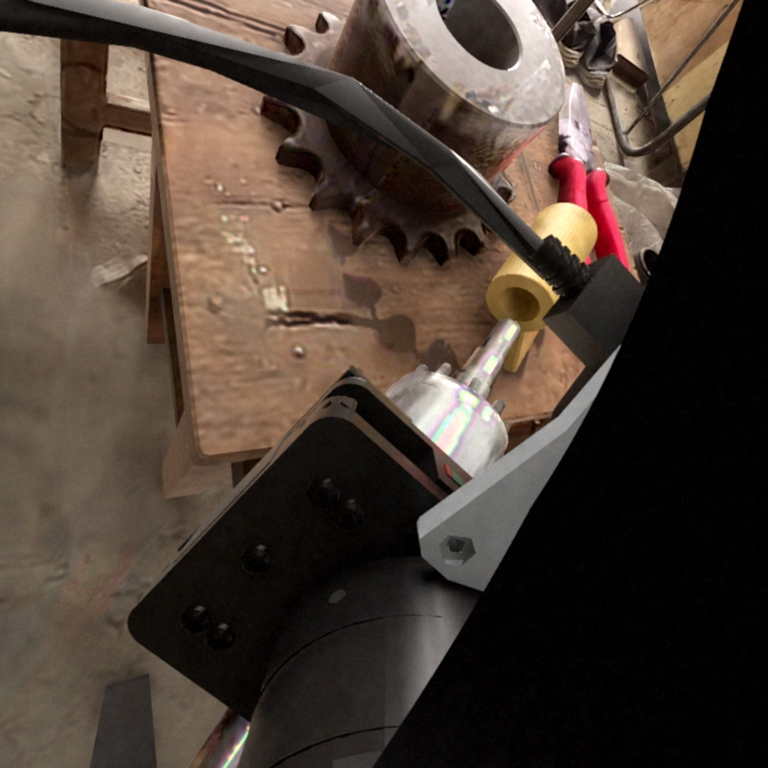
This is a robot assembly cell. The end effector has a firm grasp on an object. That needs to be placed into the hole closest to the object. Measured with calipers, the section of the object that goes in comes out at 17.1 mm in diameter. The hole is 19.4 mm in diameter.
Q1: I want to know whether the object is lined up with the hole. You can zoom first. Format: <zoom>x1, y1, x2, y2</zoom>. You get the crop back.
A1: <zoom>390, 240, 600, 450</zoom>
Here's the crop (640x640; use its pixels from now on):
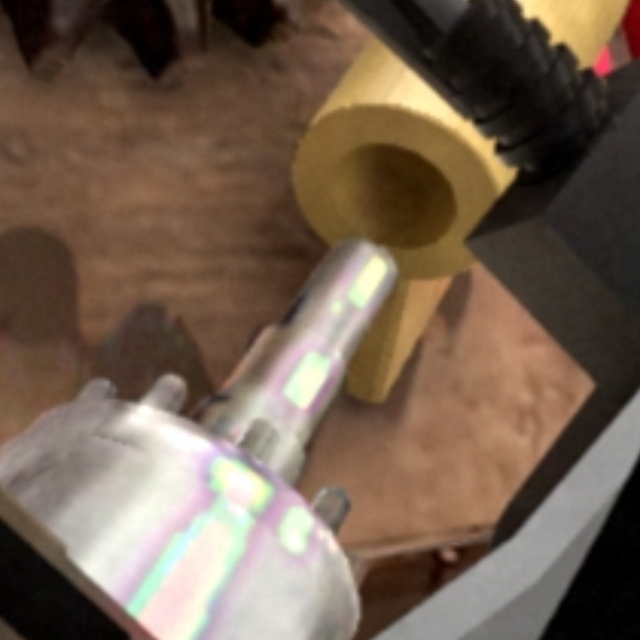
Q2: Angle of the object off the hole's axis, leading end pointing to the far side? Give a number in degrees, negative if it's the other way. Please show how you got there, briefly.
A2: Leading end at (366, 263)
50 mm back along its center line: (207, 501)
If it were straight, that would be at (220, 496)
The difference has a component of 11.8 px to the far side
At about 4.0 px/mm, that's 11.8 / 4.0 = 3.0 mm
Its back end leans asin(3.0 / 50) = 3° that way, so its leading end points to the near side
Final answer: -3
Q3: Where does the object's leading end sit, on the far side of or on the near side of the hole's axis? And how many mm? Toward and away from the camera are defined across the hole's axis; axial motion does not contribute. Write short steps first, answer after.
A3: Leading end at (366, 263), hole at (392, 197)
Gap along the axis ≈ 5.7 mm
Pushed straight in, it lands at (380, 240)
Its miss has a component of 43.1 px to the far side
Scale that way ≈ 4.89 px/mm
Offset = 43.1 / 4.89 = 8.8 mm
Final answer: far side, 8.8 mm
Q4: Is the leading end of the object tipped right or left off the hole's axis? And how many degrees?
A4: right, 1 degree
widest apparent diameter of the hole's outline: 132 px
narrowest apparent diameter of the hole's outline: 98 px
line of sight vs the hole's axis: 44 degrees
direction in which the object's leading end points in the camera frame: [0.55, -0.71, 0.44]
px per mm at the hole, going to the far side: 5.1
